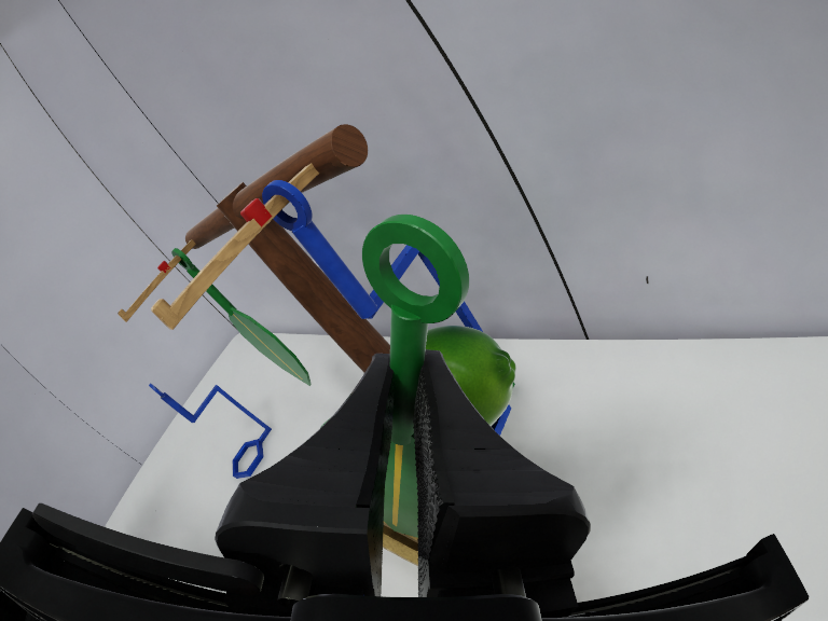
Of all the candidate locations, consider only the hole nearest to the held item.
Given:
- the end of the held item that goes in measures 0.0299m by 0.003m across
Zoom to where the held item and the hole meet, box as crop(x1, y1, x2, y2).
crop(320, 430, 480, 590)
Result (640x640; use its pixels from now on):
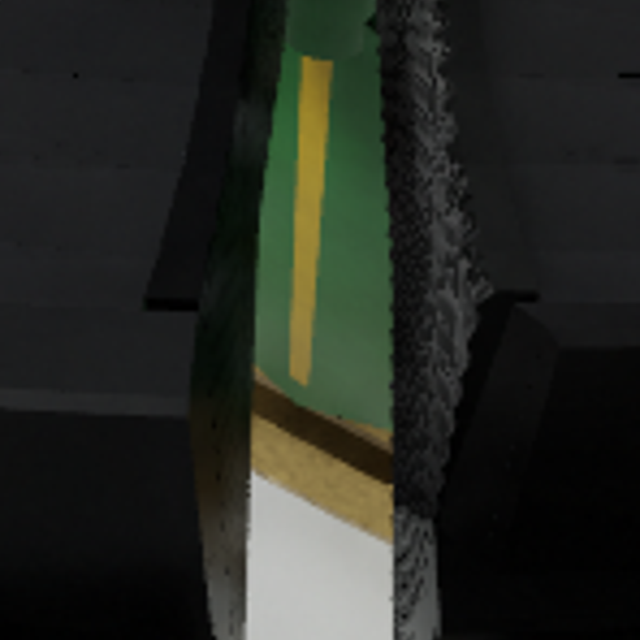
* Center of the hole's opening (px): [301, 418]
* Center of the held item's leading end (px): [303, 397]
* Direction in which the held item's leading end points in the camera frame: [-0.06, 0.74, 0.67]
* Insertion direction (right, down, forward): [-0.04, 0.59, 0.81]
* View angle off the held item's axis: 17°
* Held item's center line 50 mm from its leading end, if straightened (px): [303, 359]
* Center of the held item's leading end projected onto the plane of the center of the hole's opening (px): [303, 402]
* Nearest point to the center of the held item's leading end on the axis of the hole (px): [301, 414]
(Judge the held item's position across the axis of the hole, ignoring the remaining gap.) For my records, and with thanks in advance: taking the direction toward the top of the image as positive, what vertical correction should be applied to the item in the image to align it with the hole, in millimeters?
-3 mm
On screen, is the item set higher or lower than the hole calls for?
higher
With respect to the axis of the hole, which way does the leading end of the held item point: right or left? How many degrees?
Left, 1°
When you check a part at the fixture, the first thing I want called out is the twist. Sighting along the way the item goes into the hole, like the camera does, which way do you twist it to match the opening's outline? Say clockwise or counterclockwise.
counterclockwise
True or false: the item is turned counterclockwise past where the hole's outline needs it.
False
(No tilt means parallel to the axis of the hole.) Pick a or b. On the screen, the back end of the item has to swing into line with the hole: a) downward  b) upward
a
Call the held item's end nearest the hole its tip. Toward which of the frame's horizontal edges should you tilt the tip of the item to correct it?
Toward the top edge
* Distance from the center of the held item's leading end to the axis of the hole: 3 mm
